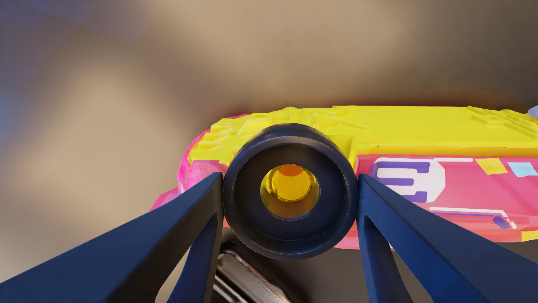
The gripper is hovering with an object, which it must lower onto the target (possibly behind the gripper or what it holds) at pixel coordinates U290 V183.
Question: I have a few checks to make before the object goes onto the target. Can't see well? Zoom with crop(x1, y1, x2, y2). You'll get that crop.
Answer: crop(190, 90, 360, 260)
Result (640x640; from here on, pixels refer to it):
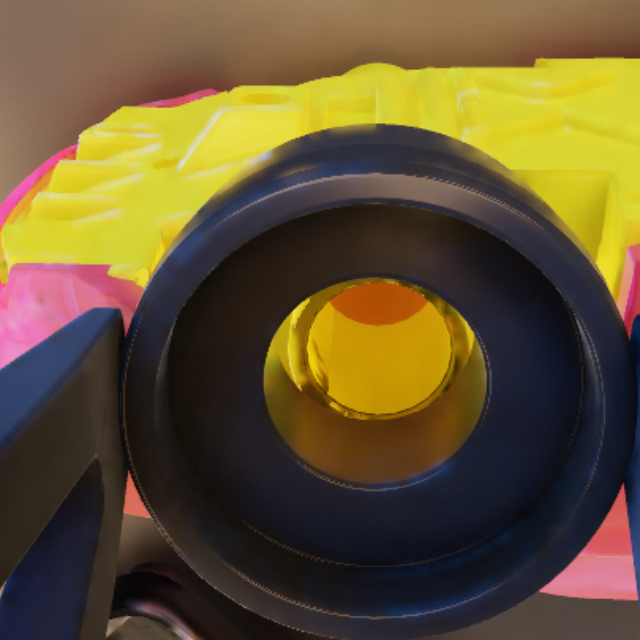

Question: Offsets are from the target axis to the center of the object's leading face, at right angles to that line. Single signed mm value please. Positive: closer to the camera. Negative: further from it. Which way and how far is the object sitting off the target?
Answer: 4.7

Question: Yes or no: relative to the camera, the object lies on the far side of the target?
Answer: No

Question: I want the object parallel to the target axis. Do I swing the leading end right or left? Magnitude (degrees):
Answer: 0°

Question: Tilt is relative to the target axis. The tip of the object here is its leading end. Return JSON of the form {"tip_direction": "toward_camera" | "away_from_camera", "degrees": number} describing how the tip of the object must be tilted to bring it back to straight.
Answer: {"tip_direction": "toward_camera", "degrees": 2}

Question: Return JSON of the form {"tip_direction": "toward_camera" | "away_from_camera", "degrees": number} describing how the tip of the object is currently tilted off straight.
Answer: {"tip_direction": "away_from_camera", "degrees": 2}
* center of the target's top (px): (379, 353)
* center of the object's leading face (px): (373, 326)
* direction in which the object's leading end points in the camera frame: [0.05, -0.29, 0.95]
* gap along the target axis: 3.5 mm
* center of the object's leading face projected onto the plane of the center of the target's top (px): (373, 313)
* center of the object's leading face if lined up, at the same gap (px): (379, 367)
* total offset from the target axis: 4.7 mm
